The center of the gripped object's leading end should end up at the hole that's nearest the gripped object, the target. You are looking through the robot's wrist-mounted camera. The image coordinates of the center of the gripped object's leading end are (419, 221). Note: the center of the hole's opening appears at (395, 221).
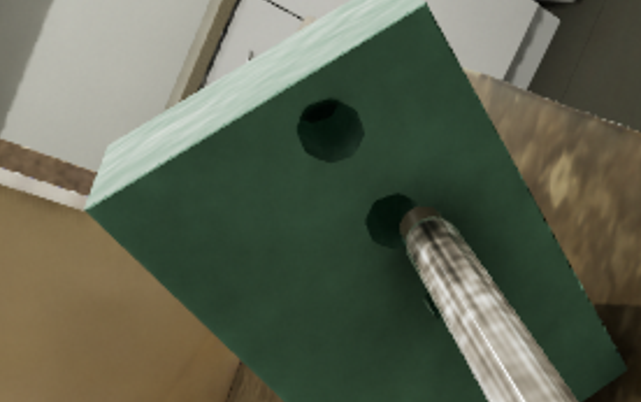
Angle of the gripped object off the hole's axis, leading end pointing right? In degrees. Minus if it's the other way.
-4

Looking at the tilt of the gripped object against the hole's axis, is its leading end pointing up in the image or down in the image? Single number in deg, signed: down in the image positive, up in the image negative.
-12
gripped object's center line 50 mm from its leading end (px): (528, 395)
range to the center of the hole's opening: 14.5 cm
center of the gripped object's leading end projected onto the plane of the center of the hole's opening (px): (417, 219)
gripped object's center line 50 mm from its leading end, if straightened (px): (504, 348)
